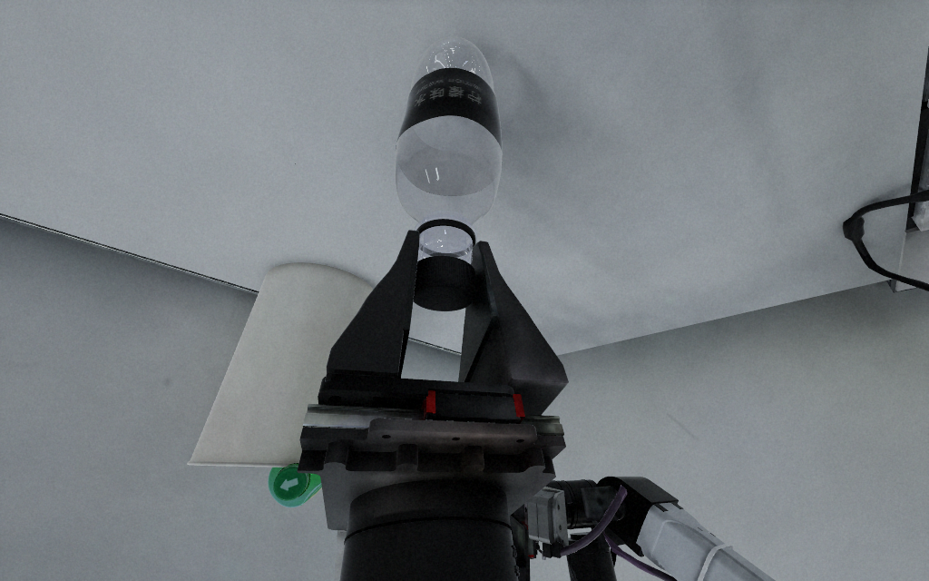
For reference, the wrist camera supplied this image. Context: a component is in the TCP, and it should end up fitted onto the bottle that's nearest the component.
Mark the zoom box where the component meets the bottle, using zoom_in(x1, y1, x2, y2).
zoom_in(390, 220, 490, 320)
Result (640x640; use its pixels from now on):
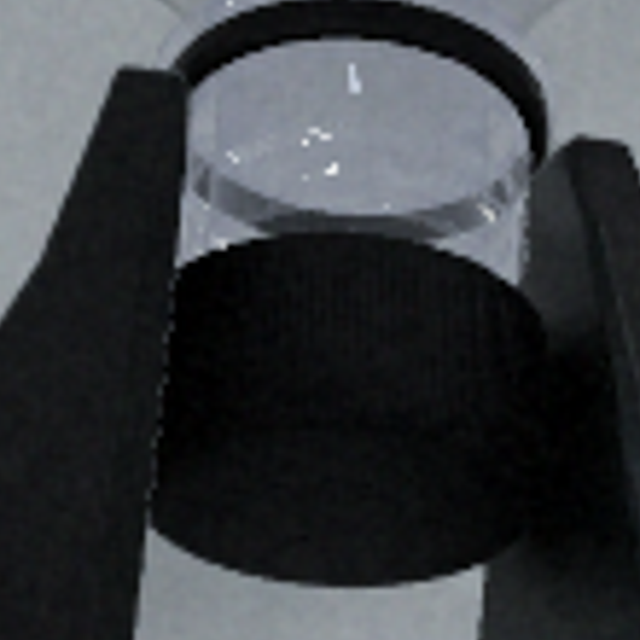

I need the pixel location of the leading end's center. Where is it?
(344, 339)

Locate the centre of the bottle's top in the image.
(346, 290)

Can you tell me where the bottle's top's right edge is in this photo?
(510, 299)

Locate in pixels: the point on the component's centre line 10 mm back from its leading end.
(338, 460)

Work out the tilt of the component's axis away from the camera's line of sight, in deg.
60 deg

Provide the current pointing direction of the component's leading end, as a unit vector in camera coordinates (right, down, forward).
[0.02, -0.89, 0.46]

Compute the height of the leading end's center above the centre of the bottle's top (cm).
0.54 cm

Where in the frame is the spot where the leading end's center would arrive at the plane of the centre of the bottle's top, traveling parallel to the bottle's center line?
(347, 277)

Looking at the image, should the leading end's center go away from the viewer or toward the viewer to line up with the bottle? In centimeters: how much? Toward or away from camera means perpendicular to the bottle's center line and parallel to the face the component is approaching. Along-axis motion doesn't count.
Away, 0.19 cm

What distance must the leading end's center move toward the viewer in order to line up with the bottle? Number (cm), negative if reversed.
-0.19
